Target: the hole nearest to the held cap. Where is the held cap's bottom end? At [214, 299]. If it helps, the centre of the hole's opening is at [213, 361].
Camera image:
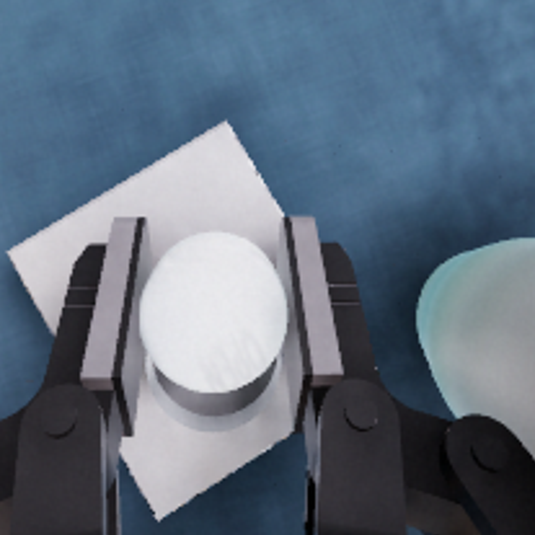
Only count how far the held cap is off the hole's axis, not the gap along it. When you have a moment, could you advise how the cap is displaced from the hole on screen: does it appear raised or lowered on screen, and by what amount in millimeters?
Raised, 17.7 mm
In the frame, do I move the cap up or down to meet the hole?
down
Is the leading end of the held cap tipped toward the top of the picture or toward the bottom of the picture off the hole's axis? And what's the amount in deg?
0°
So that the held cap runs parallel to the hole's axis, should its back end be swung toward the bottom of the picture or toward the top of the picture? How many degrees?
0°
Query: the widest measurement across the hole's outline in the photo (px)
140
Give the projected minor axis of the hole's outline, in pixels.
134
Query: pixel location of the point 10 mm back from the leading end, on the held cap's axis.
[213, 309]
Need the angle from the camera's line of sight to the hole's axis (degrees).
16
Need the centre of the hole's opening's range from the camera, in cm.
15.5 cm
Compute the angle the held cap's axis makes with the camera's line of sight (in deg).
11
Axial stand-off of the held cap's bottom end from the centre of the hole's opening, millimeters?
14.0 mm
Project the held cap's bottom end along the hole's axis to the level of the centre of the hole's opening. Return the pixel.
[215, 288]
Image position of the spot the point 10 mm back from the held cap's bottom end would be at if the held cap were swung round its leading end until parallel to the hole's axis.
[213, 309]
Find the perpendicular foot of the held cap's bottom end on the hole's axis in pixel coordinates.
[211, 380]
